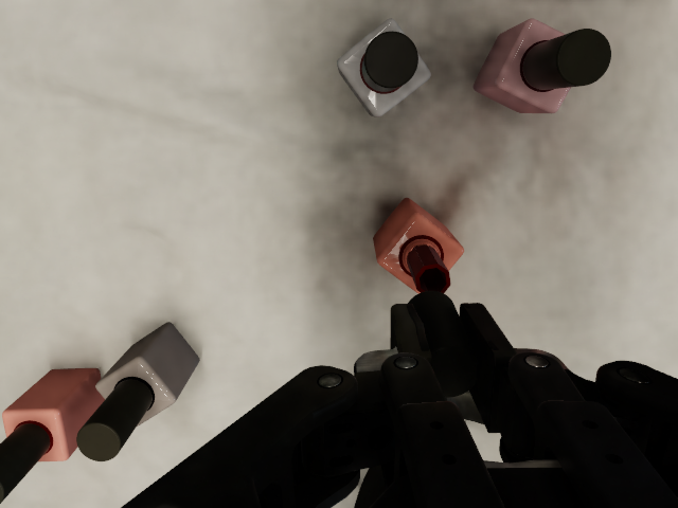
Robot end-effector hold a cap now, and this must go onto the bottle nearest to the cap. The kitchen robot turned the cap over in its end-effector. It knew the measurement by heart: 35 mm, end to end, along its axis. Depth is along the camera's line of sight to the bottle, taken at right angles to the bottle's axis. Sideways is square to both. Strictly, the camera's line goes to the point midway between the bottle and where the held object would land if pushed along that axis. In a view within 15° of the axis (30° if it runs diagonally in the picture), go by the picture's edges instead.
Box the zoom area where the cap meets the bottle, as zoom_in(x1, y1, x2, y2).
zoom_in(330, 220, 530, 420)
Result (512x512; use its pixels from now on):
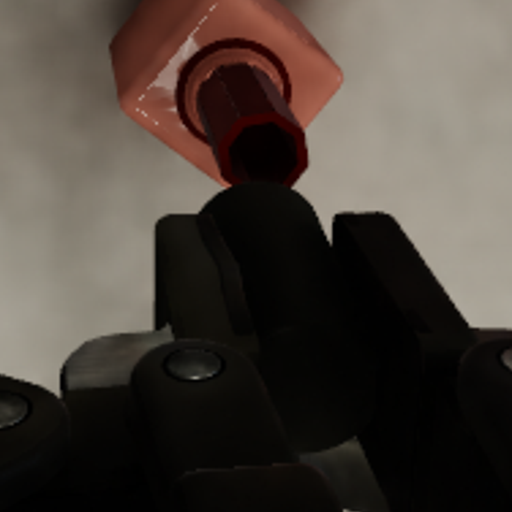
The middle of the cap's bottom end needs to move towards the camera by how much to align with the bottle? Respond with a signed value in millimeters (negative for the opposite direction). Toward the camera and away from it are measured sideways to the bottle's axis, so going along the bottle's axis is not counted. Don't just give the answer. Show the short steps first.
Leading end at (255, 238), bottle at (263, 155)
Gap along the axis ≈ 12.4 mm
Pushed straight on, it lands at (242, 206)
Its miss has a component of 38.6 px further from the camera
Scale that way ≈ 6.9 px/mm
Offset = 38.6 / 6.9 = 5.6 mm
Answer: 5.6
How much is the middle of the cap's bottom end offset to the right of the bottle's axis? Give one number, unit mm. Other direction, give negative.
-5.4
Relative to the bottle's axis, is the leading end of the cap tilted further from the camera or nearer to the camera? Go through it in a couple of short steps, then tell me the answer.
Leading end at (255, 238)
30 mm back along its center line: (298, 366)
If it were straight, that would be at (294, 337)
The difference has a component of 29.9 px further from the camera
At about 8.42 px/mm, that's 29.9 / 8.42 = 3.6 mm
Its back end leans asin(3.6 / 30) = 7° that way, so its leading end points nearer to the camera
Answer: Nearer
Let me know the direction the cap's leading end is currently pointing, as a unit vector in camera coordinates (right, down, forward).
[0.00, -0.37, 0.93]
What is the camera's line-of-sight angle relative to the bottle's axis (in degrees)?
19°
